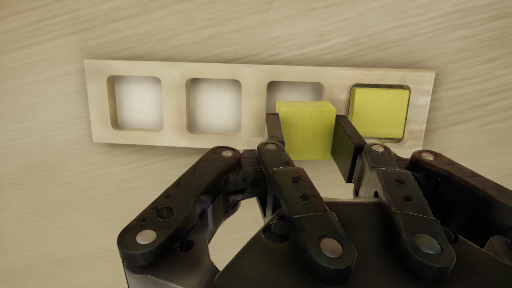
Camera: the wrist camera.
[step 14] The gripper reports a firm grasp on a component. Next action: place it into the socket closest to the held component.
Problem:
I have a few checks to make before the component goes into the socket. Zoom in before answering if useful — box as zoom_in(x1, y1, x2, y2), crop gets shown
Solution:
zoom_in(210, 30, 370, 190)
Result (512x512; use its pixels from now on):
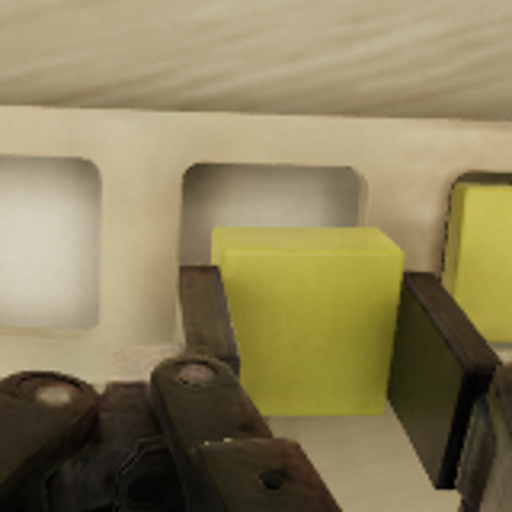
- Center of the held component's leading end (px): [289, 306]
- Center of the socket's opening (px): [268, 258]
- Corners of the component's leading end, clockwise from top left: [212, 224], [380, 227], [361, 381], [204, 380]
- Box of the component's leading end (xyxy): [204, 224, 380, 381]
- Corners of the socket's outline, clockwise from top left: [181, 160], [369, 167], [353, 352], [173, 344]
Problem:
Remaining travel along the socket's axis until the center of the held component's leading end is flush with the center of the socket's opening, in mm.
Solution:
Can't tell exactly when looking along the axis: roughly 5 to 25 mm. A side view would settle it.
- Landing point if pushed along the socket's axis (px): [286, 297]
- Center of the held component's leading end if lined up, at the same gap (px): [271, 265]
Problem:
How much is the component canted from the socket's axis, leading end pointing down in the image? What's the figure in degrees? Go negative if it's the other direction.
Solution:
-7
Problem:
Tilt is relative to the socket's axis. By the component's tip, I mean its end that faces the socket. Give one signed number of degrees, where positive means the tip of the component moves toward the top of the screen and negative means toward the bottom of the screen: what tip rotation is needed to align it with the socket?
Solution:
-7
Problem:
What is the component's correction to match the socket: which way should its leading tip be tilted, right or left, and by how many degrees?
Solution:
Right, 7 degrees
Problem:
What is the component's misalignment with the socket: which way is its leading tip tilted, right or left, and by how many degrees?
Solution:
Left, 7 degrees
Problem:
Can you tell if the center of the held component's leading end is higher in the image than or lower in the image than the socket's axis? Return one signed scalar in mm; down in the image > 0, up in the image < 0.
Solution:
+7.5
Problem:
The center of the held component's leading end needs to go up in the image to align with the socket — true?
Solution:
Yes
